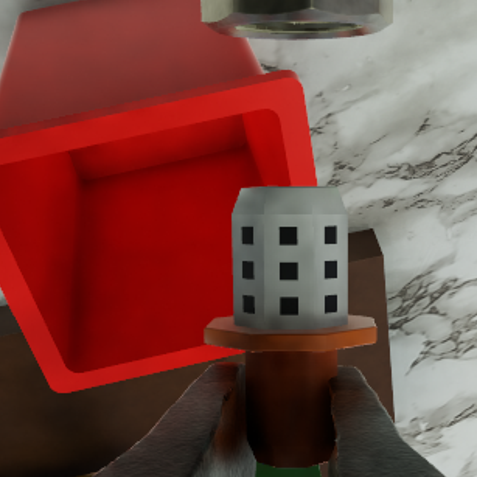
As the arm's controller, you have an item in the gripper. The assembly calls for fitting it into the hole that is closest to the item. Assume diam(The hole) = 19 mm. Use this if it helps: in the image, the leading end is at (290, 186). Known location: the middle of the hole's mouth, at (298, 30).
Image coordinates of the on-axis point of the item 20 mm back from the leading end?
(291, 319)

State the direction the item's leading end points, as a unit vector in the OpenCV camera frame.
[-0.01, -0.99, -0.15]

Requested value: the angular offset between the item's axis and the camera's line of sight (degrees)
89

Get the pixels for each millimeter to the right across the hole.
6.9

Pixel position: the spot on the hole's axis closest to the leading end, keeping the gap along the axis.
(301, 186)

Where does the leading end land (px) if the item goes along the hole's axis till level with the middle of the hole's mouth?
(287, 30)

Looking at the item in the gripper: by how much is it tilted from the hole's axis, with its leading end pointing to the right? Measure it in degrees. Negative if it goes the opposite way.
0

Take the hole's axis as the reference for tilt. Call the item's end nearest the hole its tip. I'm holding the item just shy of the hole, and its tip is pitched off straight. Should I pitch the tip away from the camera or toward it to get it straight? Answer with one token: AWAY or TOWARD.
TOWARD

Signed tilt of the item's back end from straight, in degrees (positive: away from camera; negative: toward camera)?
-3°

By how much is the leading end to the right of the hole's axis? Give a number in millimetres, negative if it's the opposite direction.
-1.7

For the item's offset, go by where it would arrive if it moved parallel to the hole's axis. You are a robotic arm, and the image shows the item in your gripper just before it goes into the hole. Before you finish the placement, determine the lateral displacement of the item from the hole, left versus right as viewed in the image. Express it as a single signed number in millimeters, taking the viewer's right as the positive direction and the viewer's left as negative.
-1.7 mm
